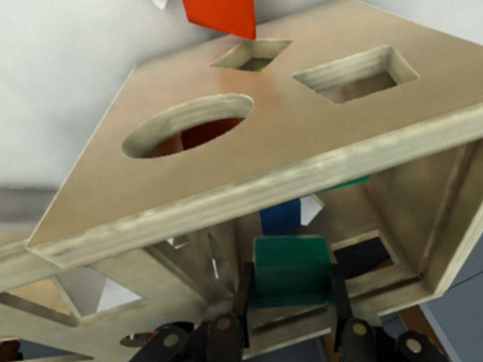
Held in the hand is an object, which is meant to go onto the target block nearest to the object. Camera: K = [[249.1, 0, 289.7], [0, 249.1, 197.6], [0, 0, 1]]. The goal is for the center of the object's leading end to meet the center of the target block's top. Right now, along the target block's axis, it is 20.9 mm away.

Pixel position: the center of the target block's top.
(281, 220)
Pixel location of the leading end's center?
(285, 242)
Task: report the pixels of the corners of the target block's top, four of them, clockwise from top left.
(257, 209), (301, 201), (301, 228), (262, 236)
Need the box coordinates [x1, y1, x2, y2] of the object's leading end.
[253, 233, 318, 251]
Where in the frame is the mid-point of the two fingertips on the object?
(292, 273)
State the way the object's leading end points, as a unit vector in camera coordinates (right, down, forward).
[-0.11, -0.73, 0.68]
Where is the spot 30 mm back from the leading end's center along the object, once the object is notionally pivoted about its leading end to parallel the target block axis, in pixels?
(296, 285)
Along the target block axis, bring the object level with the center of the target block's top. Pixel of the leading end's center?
(278, 217)
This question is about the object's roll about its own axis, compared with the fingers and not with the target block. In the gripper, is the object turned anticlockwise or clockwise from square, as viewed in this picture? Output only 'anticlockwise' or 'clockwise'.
clockwise
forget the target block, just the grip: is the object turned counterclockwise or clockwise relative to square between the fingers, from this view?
clockwise
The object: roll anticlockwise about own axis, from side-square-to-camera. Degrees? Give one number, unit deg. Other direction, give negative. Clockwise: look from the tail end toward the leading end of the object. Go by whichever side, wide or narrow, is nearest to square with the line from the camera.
-9.7
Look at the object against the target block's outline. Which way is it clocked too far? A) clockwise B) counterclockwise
A
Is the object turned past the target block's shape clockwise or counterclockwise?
clockwise
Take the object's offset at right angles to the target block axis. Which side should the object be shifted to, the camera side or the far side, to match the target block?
The far side, 2.9 mm.
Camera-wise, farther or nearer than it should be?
Nearer
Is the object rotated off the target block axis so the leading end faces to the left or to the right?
right
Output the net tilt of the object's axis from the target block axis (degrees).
6.9°
